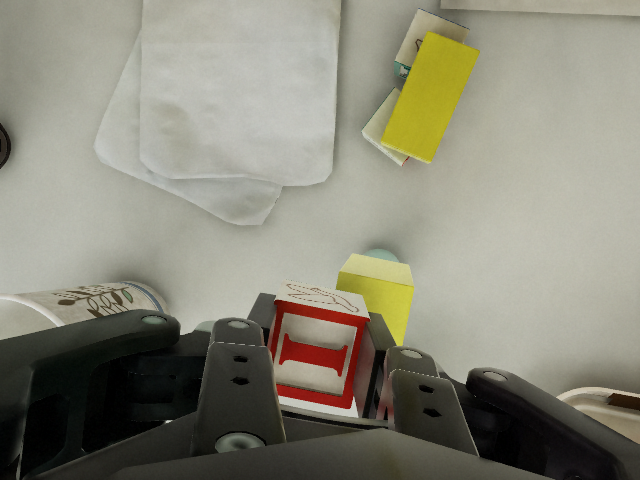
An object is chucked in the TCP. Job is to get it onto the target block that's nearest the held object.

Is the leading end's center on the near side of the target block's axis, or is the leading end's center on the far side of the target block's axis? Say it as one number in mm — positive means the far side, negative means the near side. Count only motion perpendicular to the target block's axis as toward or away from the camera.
+7.9
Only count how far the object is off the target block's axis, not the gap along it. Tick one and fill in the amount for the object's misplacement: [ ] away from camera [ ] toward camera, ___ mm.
Away from camera, 7.9 mm
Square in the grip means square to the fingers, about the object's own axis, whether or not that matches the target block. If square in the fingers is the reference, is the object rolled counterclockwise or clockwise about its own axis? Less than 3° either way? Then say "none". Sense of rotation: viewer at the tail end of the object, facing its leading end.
none
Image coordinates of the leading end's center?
[314, 325]
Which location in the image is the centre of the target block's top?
[369, 315]
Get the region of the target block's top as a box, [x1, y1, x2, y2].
[324, 270, 415, 361]
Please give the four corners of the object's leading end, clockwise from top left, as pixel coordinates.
[282, 278], [363, 294], [346, 372], [266, 356]
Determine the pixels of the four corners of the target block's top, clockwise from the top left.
[338, 270], [415, 286], [399, 361], [324, 343]
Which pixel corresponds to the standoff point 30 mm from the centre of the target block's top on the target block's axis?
[365, 338]
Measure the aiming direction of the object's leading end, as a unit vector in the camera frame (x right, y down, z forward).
[0.01, -0.13, 0.99]
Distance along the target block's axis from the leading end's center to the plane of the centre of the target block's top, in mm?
Unclear from nearly end-on: about 3 to 23 mm. A side view would settle it.
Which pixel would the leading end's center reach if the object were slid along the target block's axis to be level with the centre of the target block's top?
[319, 318]
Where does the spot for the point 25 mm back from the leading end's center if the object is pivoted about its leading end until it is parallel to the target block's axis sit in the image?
[302, 347]
